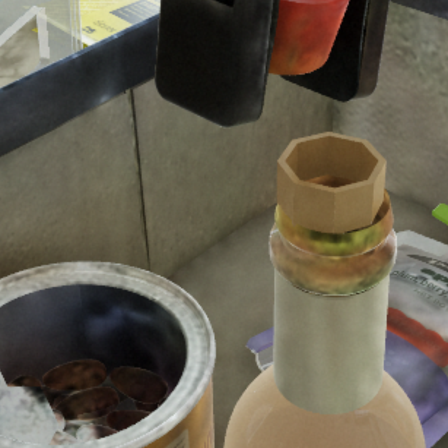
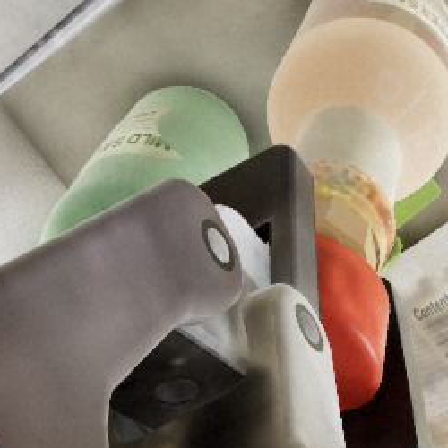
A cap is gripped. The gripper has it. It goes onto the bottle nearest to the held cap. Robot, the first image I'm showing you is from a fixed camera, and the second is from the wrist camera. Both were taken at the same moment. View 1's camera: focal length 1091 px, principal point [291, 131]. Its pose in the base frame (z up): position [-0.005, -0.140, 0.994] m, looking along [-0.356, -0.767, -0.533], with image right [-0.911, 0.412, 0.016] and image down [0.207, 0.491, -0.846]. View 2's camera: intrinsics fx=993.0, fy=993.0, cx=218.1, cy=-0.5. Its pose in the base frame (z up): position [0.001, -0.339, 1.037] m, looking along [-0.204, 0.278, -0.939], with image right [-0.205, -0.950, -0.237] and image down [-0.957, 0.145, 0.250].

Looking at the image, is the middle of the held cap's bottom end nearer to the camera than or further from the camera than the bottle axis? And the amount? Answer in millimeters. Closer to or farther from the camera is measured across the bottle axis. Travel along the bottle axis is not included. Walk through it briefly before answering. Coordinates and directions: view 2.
View 2: leading end at [305, 287], bottle at [313, 271]
View 1: leading end at [265, 37], bottle at [331, 161]
Let g be the gap along the axis, d the offset away from view 2's camera, and s the offset to the right in view 2
s ≈ -0.5 mm
In view 2 it looks 2.7 mm out along the axis: 0.51 g + 0.86 d = 2.7
In view 1 it looks 21.8 mm out along the axis: 0.83 g + 0.02 d + 0.55 s = 21.8
Solving: g = 26.9 mm, d = -12.8 mm
Answer: nearer, 12.8 mm
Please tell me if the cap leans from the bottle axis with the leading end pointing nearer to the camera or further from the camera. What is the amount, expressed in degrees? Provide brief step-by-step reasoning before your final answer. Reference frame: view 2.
If it were straight, the cap would be seen about 32° from end-on
It's seen about 47° from end-on
Its tail end leans 47 - 32 = 15° further from the camera, so its leading end points nearer to the camera
Answer: nearer, 15°
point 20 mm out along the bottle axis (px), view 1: [335, 71]
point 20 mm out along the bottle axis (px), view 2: [295, 333]
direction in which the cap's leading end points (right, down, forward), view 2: [0.29, -0.48, 0.83]
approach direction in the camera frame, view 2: [0.24, -0.25, 0.94]
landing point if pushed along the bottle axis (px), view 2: [329, 208]
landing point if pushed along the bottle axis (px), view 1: [265, 161]
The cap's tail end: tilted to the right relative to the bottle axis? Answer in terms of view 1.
yes
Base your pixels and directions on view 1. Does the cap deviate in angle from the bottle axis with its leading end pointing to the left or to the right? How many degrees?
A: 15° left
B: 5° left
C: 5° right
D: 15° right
A
